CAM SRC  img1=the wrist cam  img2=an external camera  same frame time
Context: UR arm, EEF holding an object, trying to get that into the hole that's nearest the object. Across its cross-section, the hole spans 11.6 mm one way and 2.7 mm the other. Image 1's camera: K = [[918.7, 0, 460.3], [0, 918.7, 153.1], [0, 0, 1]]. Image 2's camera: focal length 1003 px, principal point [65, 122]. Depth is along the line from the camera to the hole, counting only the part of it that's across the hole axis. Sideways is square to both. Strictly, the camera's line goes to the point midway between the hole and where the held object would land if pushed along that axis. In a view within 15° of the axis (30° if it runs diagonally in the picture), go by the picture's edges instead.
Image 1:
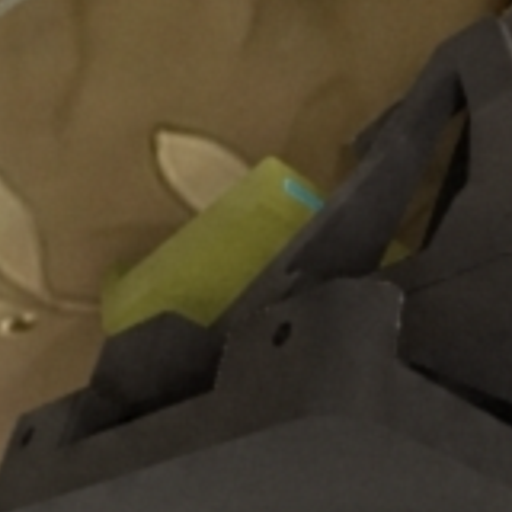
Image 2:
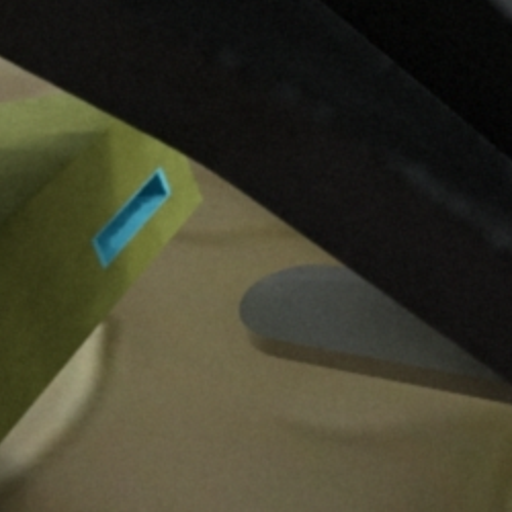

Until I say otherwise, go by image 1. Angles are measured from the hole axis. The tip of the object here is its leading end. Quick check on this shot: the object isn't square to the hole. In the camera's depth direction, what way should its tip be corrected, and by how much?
Away from the camera, 7°

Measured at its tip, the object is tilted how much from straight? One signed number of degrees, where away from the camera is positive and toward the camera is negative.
-7°

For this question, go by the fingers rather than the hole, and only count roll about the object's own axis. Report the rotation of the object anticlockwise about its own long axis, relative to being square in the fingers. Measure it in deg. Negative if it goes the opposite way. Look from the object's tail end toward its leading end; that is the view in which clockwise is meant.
-6

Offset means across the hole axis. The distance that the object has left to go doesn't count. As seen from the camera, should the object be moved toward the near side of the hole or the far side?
near

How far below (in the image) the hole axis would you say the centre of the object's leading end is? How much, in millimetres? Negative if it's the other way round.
-0.3
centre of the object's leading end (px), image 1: [360, 158]
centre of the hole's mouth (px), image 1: [309, 199]
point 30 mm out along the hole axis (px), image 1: [410, 120]
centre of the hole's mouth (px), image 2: [133, 215]
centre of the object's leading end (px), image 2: [248, 300]
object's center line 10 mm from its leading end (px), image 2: [360, 318]
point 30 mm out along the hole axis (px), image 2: [461, 200]
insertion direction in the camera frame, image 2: [-0.76, 0.10, 0.64]
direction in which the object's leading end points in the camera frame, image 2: [-0.77, -0.03, 0.64]
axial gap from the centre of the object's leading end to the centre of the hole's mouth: 11.3 mm
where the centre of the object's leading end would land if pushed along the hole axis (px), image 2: [141, 298]
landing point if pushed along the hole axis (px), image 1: [324, 185]
